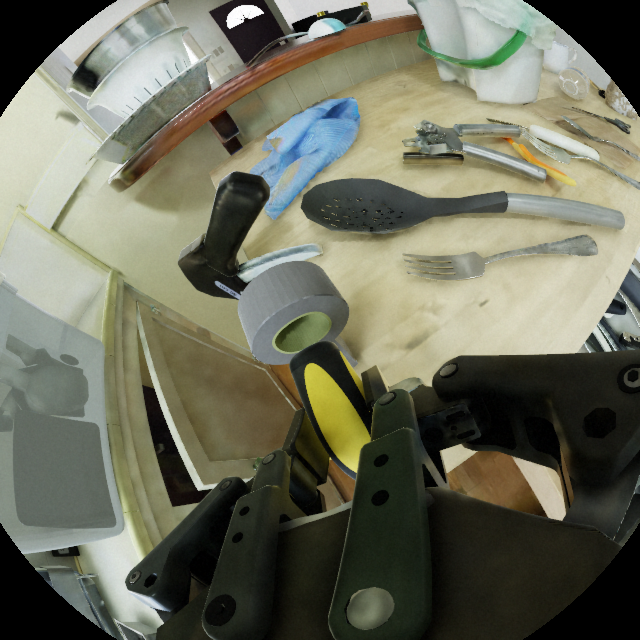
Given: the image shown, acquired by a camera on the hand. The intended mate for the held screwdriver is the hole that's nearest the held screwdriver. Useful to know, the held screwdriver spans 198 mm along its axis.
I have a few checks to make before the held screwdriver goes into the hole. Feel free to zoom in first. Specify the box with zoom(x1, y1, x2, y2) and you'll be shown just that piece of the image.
zoom(170, 240, 410, 480)
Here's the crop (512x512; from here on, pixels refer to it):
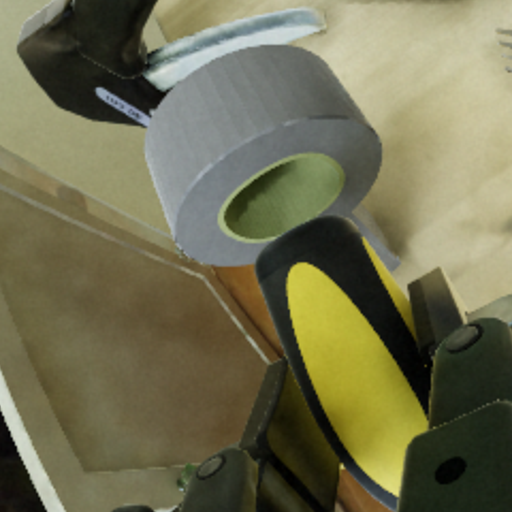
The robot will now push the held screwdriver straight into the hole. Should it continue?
Not yet. Swing the held screwdriver's rear end 16 deg nearer to the camera, pivoting on its leading end. Move the held screwdriver 1 mm to the right and 8 mm further from the camera. Then guide it straight in.
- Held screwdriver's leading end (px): (295, 230)
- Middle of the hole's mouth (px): (283, 201)
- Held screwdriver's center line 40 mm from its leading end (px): (386, 400)
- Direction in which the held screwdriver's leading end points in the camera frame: [-0.46, -0.84, 0.28]
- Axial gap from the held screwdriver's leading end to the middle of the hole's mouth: 12 mm
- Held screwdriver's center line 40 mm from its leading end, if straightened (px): (387, 399)
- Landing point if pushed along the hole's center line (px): (272, 186)
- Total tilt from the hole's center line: 16 deg
